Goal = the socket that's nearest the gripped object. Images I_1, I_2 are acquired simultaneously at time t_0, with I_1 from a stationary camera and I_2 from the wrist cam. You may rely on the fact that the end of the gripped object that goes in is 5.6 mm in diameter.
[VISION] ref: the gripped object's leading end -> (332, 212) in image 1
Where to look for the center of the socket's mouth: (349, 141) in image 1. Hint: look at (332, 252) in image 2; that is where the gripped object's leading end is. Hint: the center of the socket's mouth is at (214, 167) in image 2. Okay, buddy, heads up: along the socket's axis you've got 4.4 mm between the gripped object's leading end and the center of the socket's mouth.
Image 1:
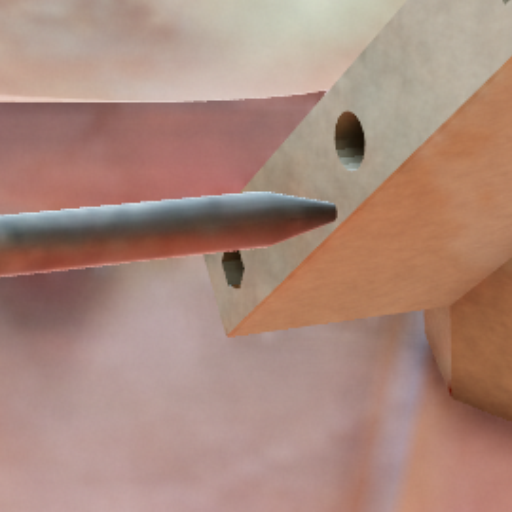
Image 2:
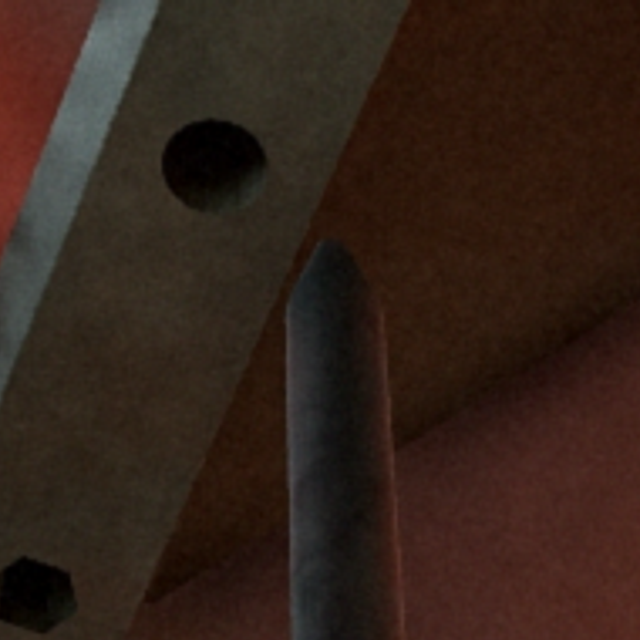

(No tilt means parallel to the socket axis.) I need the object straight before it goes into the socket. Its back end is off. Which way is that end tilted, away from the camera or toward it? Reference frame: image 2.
Toward the camera.
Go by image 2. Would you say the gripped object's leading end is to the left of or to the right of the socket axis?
right
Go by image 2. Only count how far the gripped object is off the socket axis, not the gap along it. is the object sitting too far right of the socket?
yes
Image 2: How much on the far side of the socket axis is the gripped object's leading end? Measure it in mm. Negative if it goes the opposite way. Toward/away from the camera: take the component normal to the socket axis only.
2.5
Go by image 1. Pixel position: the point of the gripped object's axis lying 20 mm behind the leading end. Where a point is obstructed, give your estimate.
(156, 228)
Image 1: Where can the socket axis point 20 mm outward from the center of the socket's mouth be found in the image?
(174, 157)
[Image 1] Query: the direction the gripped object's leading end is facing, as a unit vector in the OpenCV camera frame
[0.88, -0.07, 0.48]
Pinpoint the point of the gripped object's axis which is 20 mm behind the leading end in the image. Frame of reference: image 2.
(334, 418)
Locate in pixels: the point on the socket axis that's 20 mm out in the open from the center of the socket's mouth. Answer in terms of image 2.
(198, 341)
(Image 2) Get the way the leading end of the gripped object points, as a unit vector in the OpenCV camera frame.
[-0.09, -0.62, 0.78]
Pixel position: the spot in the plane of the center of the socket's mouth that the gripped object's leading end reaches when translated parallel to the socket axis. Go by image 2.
(333, 215)
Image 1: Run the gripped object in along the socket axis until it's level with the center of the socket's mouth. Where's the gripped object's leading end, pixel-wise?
(369, 208)
